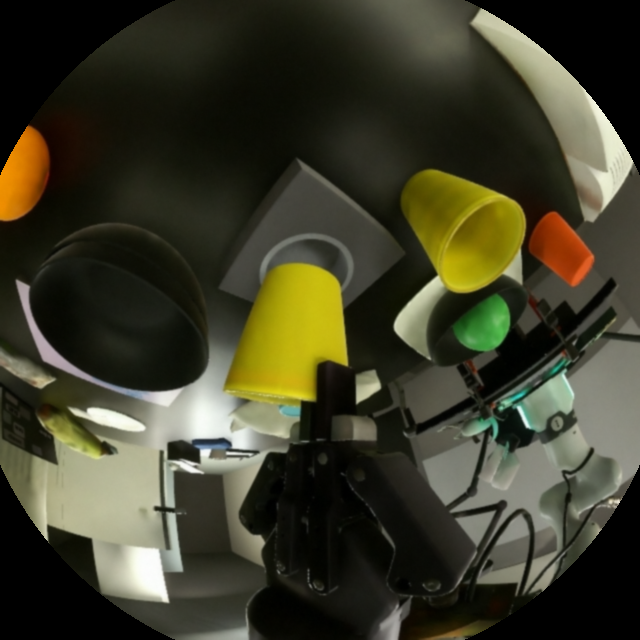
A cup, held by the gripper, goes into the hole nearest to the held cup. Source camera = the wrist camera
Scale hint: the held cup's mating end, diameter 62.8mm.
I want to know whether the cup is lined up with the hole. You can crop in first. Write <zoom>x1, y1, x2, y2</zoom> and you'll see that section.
<zoom>200, 190, 450, 440</zoom>
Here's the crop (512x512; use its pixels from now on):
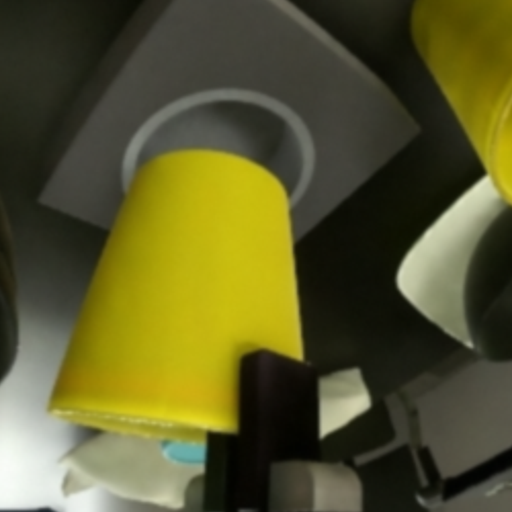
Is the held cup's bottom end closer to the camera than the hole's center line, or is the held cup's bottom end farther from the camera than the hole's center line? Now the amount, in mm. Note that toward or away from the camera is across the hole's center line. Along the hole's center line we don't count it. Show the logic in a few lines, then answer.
Leading end at [209, 194], hole at [220, 174]
Gap along the axis ≈ 11.0 mm
Pushed straight in, it lands at [205, 174]
Its miss has a component of 2.8 px closer to the camera
Scale that way ≈ 2.08 px/mm
Offset = 2.8 / 2.08 = 1.3 mm
=> Closer, 1.3 mm
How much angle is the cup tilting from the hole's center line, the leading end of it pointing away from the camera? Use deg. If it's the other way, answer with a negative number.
-15
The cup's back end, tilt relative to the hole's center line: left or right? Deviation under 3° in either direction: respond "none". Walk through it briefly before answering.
Leading end at [209, 194]
50 mm back along its center line: [190, 331]
If it were straight, that would be at [232, 309]
The difference has a component of 49.1 px left
At about 3.34 px/mm, that's 49.1 / 3.34 = 14.7 mm
Its back end leans asin(14.7 / 50) = 17° that way, so its leading end points right
=> Left
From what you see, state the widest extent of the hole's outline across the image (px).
171 px
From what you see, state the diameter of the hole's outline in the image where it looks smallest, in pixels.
132 px
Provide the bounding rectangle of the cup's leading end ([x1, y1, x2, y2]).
[133, 147, 286, 230]
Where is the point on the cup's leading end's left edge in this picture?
[135, 191]
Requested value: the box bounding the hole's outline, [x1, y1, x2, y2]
[133, 100, 303, 234]
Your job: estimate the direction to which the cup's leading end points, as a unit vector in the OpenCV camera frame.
[0.09, -0.91, 0.40]
